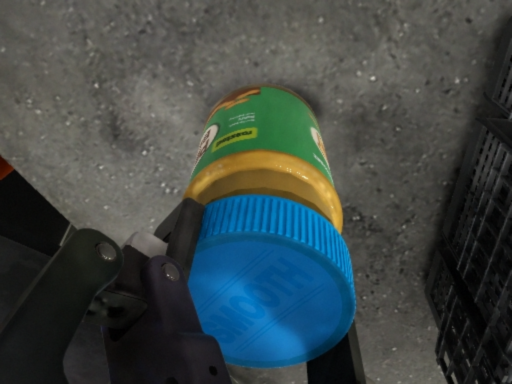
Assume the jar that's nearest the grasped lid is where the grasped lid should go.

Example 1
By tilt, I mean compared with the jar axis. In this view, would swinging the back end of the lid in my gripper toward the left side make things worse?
Yes

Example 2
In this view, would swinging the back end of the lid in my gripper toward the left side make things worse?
Yes

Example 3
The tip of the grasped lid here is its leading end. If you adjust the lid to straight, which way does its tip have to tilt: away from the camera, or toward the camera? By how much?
Away from the camera, 4 degrees

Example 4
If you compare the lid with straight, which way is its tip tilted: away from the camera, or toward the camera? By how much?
Toward the camera, 4 degrees
